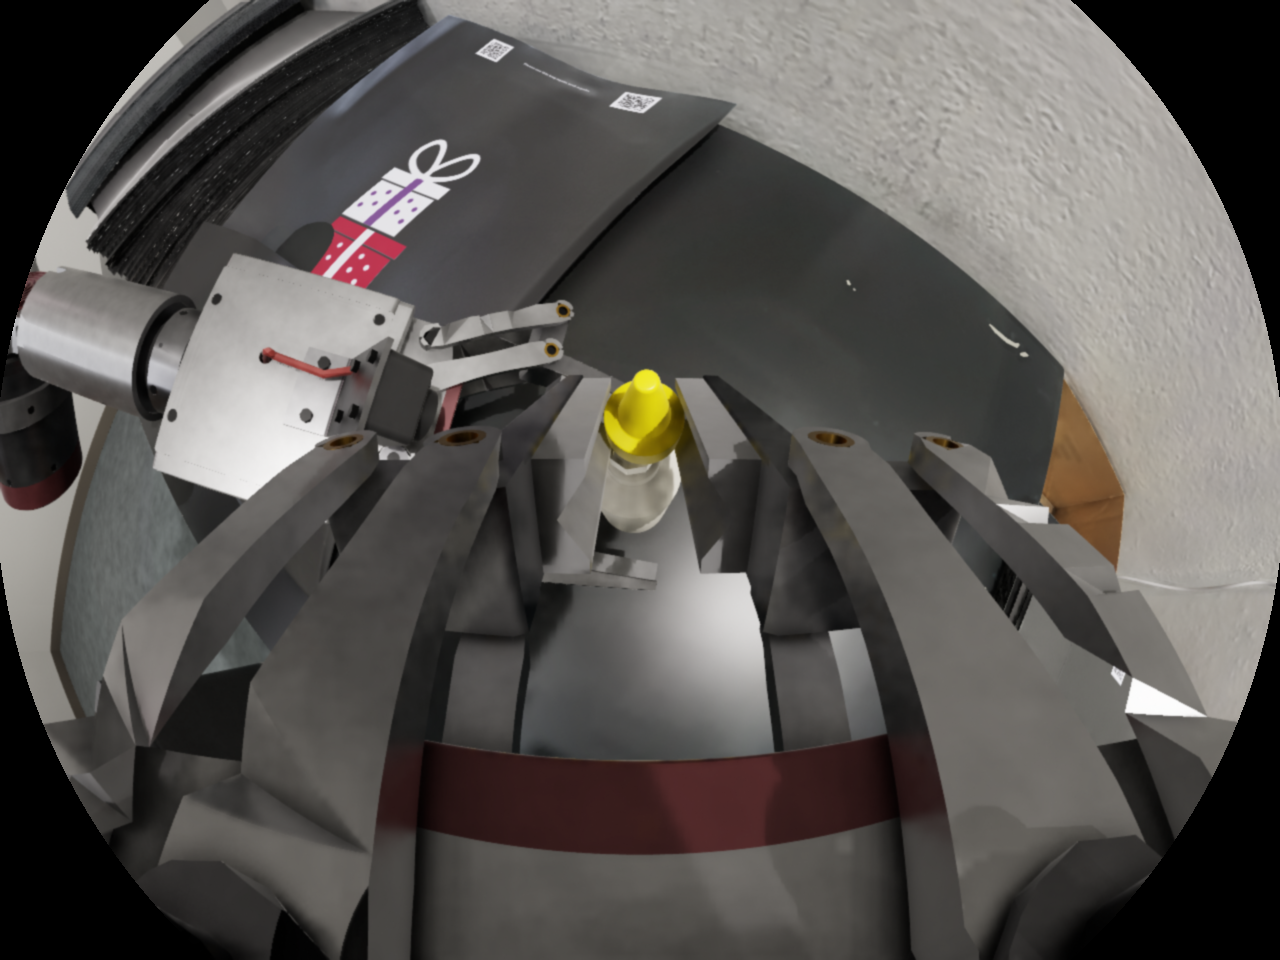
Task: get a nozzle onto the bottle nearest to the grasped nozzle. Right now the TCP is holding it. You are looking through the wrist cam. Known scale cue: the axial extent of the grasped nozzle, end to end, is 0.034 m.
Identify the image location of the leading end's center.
[643, 428]

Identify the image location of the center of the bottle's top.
[632, 443]

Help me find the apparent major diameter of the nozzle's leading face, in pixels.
74

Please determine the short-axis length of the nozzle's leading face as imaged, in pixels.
71

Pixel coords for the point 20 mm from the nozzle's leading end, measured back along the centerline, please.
[645, 404]

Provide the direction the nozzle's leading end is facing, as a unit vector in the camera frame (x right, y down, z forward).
[-0.01, 0.17, 0.99]

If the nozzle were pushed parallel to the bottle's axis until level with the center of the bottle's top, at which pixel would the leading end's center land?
[642, 437]

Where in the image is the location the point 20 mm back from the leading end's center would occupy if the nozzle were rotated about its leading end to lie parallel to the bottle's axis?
[645, 403]

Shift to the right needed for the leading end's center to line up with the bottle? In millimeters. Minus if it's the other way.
-3

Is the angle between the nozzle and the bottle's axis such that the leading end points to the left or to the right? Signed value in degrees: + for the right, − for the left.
0.0

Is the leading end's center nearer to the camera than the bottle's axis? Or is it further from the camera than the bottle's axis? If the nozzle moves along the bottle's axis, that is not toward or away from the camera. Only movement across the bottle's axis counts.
Further

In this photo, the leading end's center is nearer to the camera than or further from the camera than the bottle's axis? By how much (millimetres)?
2 mm further
